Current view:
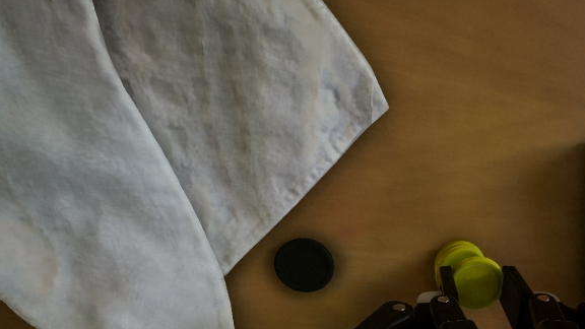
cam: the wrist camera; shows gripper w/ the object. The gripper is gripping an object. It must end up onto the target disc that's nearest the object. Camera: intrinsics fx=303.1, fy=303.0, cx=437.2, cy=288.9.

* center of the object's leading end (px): [475, 281]
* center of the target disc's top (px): [463, 275]
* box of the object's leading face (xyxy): [447, 255, 502, 305]
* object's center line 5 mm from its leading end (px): [476, 285]
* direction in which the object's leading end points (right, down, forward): [-0.04, -0.48, 0.88]
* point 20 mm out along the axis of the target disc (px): [473, 287]
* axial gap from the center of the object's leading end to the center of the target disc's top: 5.9 mm
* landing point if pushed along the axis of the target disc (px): [472, 278]
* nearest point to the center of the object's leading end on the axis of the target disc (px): [466, 278]
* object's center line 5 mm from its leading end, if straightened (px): [477, 284]
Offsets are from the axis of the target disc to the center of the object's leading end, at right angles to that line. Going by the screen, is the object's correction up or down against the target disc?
The correction is up on the screen.
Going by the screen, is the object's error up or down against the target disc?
The error is down on the screen.
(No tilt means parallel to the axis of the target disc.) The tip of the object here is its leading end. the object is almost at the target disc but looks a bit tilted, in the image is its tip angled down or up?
its tip is angled up.
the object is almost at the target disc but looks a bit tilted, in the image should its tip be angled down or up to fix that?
its tip should be angled down.
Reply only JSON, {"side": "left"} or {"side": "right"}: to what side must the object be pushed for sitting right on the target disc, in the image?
{"side": "left"}
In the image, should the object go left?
Yes
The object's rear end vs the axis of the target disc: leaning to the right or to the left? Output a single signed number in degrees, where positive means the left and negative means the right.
7.8
